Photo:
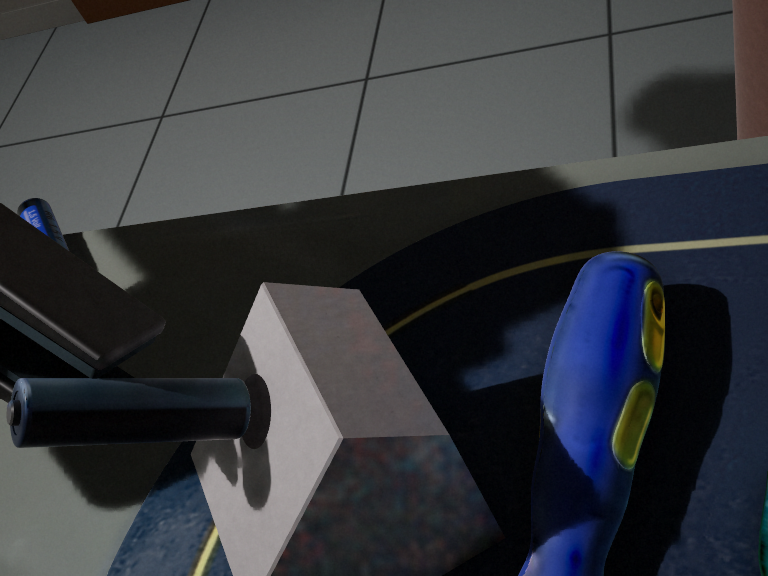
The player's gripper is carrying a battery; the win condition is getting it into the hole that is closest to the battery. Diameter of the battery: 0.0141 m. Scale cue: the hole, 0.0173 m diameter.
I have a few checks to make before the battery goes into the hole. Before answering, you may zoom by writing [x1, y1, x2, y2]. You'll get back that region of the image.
[0, 196, 380, 576]
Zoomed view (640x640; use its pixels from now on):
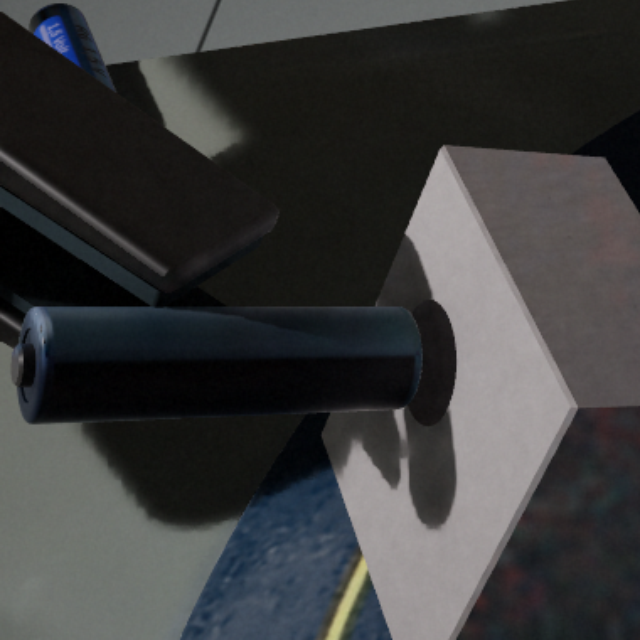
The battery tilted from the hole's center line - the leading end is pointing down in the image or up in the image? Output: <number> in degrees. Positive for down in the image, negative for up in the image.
-1
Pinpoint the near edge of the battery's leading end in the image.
(425, 357)
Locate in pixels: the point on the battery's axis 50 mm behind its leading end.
(18, 365)
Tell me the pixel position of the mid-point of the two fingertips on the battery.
(203, 310)
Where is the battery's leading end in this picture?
(402, 357)
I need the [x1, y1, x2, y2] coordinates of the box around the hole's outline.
[400, 299, 456, 426]
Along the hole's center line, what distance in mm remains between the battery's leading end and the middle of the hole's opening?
3 mm
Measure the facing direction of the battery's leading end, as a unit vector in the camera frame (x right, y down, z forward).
[0.82, 0.06, 0.56]
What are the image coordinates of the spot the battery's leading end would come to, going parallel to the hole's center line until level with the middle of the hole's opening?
(421, 357)
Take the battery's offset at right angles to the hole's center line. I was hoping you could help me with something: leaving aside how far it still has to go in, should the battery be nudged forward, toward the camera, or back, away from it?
forward
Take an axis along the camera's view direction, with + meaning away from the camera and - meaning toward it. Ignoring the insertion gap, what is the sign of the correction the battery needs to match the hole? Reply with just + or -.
-
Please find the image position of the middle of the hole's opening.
(427, 362)
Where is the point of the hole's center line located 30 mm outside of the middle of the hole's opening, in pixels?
(212, 365)
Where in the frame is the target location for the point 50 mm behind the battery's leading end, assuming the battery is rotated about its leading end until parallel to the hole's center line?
(18, 361)
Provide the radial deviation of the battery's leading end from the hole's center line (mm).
2 mm
